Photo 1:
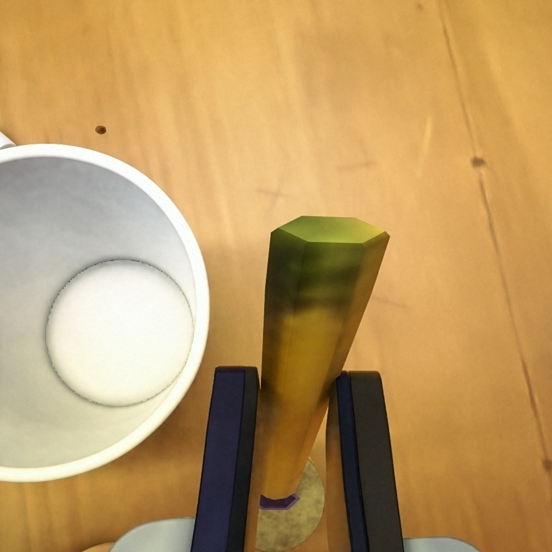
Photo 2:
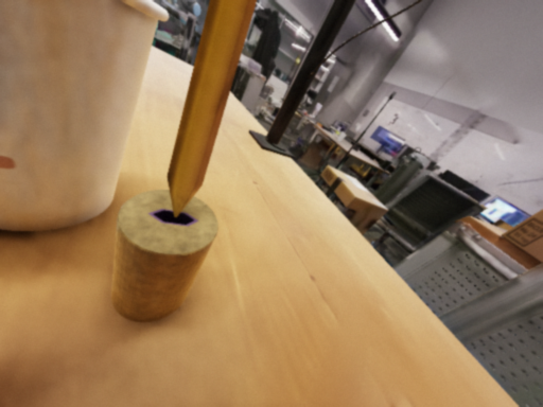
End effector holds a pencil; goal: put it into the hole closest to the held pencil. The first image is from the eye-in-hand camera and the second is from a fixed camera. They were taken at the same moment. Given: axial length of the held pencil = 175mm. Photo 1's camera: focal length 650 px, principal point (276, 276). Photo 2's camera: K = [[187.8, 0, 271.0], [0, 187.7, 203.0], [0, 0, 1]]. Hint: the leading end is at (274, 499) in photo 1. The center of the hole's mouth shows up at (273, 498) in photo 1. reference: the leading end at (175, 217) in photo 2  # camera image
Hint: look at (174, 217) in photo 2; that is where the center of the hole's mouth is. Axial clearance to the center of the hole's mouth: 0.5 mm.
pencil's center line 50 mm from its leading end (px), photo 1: (280, 471)
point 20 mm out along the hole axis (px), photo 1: (274, 510)
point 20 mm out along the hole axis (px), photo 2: (186, 176)
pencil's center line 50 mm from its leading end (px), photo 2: (211, 82)
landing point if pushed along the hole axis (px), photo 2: (175, 218)
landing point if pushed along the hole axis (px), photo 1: (274, 498)

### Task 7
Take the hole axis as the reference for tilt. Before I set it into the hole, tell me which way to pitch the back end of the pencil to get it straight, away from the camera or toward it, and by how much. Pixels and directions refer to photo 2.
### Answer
Toward the camera by 18°

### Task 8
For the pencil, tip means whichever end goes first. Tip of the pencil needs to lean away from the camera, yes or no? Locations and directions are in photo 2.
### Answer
Yes
